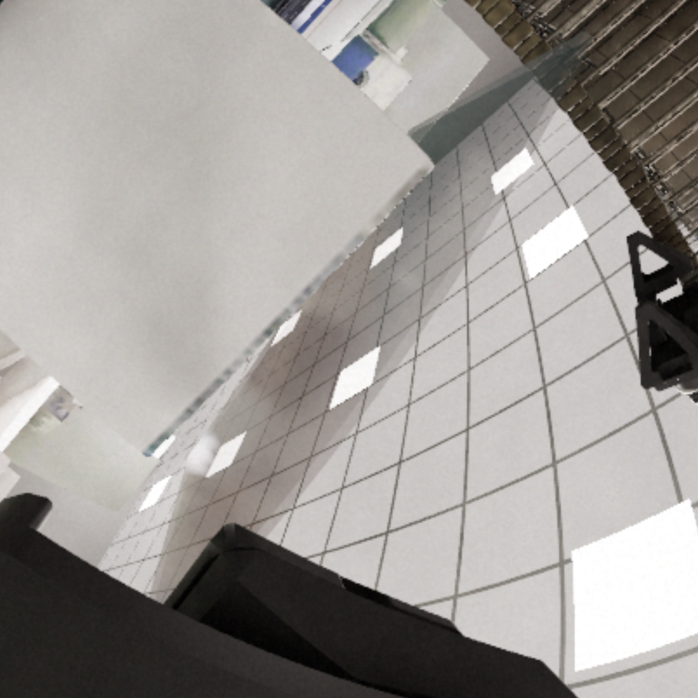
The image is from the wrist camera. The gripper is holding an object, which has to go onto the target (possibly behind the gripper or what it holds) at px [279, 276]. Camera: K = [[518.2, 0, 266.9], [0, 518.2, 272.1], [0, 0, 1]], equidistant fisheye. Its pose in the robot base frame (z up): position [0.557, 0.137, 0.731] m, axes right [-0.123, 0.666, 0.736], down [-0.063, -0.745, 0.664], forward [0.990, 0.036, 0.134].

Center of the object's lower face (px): (313, 333)
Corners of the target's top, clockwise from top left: (362, 160), (438, 163), (145, 463), (200, 332)
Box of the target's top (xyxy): [145, 160, 438, 463]
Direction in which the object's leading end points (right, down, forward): [-0.83, -0.55, -0.07]
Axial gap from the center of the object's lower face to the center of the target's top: 23.7 mm
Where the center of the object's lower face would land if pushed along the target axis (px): (269, 294)

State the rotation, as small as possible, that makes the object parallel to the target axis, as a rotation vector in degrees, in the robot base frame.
[8, 4, 0]

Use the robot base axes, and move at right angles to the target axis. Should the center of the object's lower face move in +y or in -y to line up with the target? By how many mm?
+y, 8.1 mm

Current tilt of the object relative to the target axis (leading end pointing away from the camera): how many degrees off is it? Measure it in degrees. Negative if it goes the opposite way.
3.7

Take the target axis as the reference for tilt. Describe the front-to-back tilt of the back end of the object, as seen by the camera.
Leaning toward the camera

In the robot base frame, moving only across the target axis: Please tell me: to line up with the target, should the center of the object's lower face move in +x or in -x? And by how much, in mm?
Hard to tell from this view: probably between 2.0 mm -x and 16.0 mm +x. I'd look again from closer, or from another side.

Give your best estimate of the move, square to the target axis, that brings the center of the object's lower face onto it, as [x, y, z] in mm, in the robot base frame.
[8.7, 8.1, 0.0]

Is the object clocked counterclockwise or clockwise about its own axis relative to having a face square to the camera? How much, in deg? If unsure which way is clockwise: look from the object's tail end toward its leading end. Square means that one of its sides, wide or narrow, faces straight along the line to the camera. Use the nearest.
Counterclockwise, 7.3°

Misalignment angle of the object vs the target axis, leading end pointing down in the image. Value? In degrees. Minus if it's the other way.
8.6

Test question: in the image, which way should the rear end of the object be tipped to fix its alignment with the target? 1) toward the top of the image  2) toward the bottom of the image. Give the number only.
2

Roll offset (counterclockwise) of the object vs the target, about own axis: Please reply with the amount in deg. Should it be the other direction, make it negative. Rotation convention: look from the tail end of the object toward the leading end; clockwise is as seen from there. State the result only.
-6.6

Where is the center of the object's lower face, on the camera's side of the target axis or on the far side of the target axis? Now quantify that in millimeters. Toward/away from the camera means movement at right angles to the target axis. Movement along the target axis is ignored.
Hard to tell from this view: somewhere between 19.0 mm to the camera's side and 0.0 mm. I'd look again from closer, or from another side.
